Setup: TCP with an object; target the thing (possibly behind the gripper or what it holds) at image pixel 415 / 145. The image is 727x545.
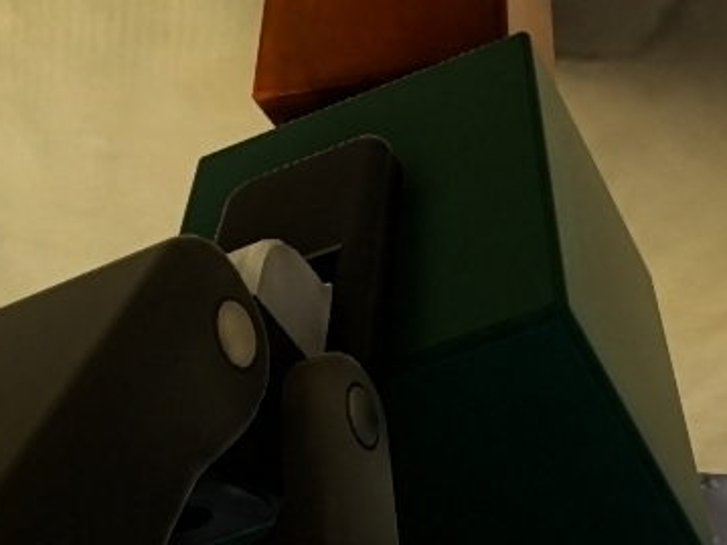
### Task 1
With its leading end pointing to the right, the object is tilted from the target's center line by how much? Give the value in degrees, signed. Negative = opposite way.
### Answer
0
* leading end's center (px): (434, 218)
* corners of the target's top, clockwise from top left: (247, 98), (508, 58), (564, 186), (340, 215)
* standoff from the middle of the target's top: 13.4 mm

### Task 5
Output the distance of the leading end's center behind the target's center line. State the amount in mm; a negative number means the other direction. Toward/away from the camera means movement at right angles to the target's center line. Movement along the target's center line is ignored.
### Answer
-2.3

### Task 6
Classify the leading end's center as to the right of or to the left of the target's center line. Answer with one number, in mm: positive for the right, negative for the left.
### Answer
+3.1

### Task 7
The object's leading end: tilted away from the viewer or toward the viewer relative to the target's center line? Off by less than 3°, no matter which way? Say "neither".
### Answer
away

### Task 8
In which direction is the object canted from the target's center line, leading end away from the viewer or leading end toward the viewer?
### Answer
away
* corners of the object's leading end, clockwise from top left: (195, 155), (527, 25), (654, 276), (358, 379)
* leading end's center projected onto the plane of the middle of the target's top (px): (436, 138)

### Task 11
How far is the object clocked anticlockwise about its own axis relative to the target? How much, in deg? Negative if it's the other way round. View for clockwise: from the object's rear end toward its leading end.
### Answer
+9
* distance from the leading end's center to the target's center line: 3.9 mm
